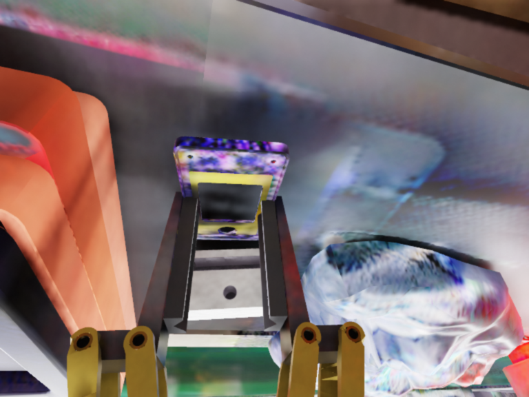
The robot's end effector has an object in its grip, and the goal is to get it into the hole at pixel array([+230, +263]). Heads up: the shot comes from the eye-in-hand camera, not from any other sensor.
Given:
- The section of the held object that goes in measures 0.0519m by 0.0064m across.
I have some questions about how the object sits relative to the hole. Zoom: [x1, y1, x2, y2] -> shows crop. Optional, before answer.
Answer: [140, 100, 360, 320]
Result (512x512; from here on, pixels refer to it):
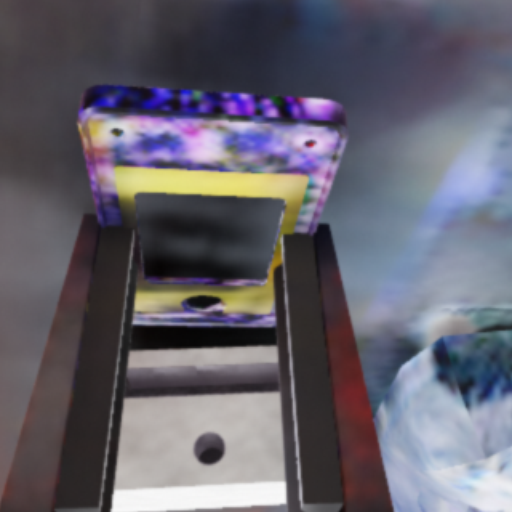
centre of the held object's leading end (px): (202, 317)
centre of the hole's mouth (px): (209, 380)
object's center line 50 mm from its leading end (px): (207, 242)
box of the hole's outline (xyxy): [119, 362, 297, 397]
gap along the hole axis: 2 mm
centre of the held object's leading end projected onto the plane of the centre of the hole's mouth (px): (203, 319)
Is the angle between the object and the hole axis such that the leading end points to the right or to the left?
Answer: left
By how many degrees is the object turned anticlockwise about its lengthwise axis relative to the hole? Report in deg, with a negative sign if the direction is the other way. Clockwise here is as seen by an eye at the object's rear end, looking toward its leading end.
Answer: -1.4
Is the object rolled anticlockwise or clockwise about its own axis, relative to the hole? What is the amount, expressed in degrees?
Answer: clockwise, 1.4°
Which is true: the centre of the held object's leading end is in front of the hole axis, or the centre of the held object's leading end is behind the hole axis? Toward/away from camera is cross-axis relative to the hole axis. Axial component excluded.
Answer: behind
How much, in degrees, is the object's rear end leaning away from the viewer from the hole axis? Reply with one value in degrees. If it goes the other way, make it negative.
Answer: -1.7
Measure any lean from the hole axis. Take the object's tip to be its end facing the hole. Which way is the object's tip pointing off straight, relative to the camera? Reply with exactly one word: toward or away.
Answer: away
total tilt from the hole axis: 4.3°
